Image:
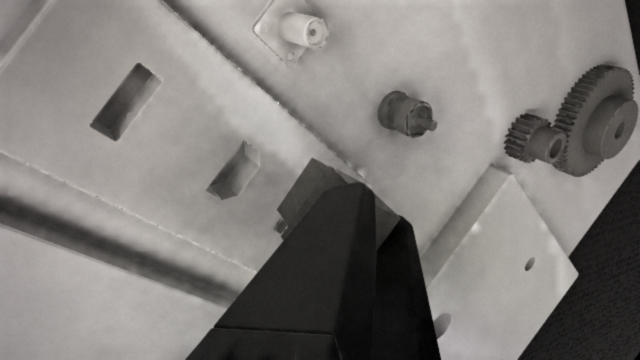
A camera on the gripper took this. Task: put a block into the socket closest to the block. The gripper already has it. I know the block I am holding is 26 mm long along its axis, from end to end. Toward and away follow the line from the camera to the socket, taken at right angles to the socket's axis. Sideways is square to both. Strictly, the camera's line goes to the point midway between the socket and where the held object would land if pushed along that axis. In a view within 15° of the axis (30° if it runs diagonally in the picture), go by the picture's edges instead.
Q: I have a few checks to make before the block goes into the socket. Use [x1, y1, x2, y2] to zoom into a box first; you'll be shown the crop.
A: [170, 40, 380, 250]
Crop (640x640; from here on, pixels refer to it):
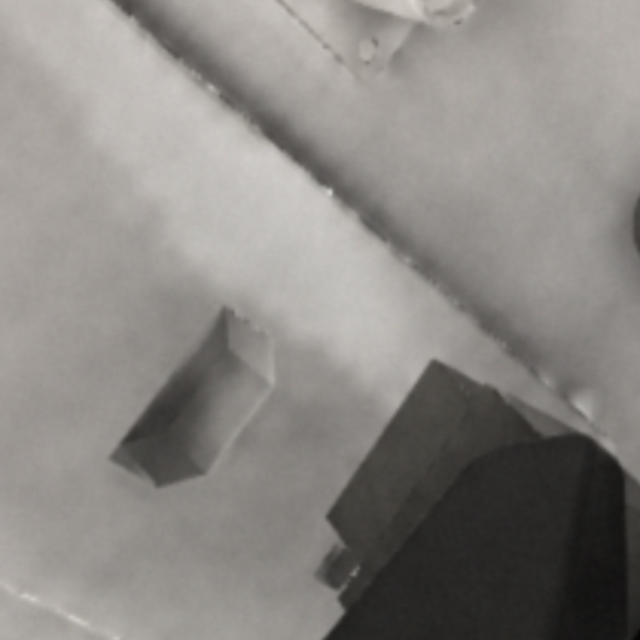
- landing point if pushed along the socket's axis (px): (271, 344)
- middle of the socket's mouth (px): (203, 406)
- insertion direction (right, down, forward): [-0.54, -0.38, 0.75]
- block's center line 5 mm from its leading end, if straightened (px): (444, 479)

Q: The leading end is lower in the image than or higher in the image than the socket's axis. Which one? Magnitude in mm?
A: higher, 9.1 mm

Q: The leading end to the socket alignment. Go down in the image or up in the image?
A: down
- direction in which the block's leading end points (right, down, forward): [-0.43, -0.47, 0.77]

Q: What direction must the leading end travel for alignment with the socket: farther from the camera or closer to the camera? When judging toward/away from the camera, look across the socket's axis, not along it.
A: closer

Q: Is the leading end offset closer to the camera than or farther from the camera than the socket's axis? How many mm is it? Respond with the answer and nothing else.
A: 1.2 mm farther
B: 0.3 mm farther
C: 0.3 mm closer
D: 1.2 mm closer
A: A
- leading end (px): (413, 454)
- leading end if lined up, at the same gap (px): (335, 529)

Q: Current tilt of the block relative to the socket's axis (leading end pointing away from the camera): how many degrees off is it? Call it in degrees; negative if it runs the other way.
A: 2
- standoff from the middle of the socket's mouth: 27.9 mm

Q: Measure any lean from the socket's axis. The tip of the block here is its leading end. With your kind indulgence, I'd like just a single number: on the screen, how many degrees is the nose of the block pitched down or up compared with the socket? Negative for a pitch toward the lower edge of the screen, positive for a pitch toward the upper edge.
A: +8°
